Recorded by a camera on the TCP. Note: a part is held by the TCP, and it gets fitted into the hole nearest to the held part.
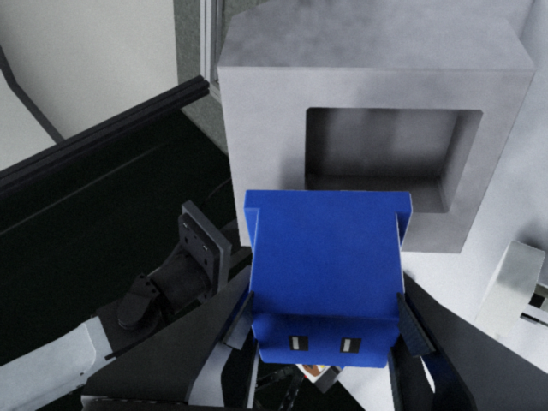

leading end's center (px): [325, 226]
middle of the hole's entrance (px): [383, 165]
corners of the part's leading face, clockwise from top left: [244, 187], [410, 189], [391, 258], [258, 255]
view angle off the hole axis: 42 deg
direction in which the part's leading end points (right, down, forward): [0.07, -0.81, 0.58]
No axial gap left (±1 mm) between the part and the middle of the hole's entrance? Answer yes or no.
no
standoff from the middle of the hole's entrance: 13 mm
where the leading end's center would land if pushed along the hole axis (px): [324, 200]
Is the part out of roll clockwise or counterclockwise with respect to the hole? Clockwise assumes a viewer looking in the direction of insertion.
counterclockwise
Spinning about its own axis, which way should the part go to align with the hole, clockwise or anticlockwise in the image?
It should go clockwise.
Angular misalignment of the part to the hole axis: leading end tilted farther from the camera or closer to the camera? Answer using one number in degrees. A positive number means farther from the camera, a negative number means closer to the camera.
-8
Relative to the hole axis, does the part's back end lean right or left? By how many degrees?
1 deg left
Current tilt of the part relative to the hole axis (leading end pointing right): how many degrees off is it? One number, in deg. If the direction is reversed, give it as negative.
1
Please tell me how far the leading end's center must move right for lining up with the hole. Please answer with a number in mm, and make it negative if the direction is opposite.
22
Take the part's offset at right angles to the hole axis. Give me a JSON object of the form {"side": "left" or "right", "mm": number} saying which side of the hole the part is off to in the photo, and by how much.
{"side": "left", "mm": 22}
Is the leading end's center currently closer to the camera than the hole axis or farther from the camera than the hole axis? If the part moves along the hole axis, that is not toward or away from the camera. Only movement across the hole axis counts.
farther
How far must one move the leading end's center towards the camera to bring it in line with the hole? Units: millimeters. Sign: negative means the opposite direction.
16
